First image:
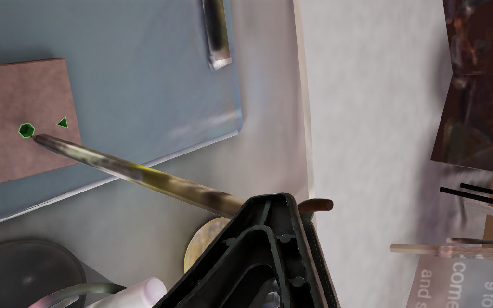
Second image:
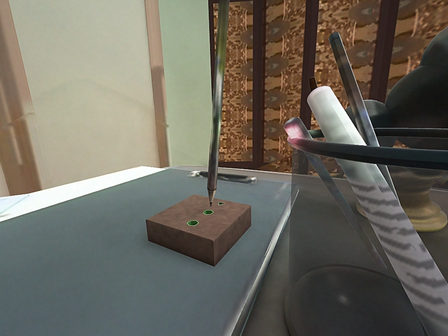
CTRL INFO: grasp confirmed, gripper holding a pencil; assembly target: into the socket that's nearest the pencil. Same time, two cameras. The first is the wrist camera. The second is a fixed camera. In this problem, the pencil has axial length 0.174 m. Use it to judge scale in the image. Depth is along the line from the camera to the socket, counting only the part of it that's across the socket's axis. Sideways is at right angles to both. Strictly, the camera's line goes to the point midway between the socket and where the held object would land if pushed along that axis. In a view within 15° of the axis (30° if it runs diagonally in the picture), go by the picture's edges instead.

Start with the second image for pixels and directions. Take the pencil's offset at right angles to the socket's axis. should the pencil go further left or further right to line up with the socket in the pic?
further left
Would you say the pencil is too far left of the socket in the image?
No
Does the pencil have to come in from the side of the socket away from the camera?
No
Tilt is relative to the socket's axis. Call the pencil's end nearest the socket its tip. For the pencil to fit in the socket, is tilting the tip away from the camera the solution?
Yes
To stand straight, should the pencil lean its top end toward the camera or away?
toward
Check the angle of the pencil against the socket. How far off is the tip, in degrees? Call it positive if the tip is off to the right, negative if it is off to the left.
-6°
